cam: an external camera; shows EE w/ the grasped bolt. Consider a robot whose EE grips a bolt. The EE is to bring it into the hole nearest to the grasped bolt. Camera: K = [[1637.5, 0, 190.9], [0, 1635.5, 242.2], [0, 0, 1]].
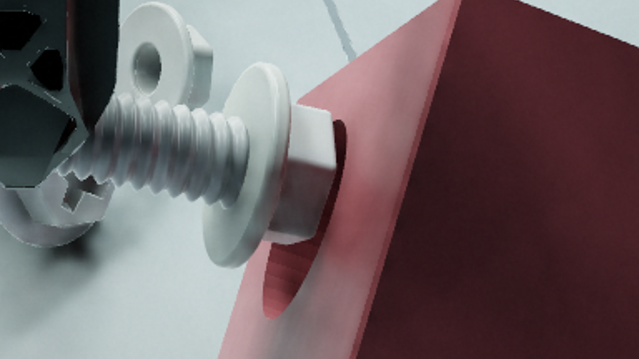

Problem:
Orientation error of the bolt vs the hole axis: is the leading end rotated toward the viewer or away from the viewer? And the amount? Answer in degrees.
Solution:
away, 7°
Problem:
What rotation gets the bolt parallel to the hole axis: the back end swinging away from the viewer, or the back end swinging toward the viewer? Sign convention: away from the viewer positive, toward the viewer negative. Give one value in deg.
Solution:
7
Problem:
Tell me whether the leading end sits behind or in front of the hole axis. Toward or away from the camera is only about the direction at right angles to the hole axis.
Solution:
in front
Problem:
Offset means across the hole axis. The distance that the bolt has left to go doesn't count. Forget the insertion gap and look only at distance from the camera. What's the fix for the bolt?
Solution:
Move it away from the camera.
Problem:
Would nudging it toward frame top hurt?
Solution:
Yes
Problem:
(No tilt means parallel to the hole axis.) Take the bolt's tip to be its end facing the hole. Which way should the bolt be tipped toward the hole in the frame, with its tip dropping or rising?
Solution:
dropping
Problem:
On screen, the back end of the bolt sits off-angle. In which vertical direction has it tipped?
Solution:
Down
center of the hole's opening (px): [303, 219]
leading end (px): [312, 180]
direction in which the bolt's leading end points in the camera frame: [0.94, 0.18, 0.27]
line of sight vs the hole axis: 77°
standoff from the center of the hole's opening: 2.1 mm
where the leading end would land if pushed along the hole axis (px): [324, 184]
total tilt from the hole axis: 10°
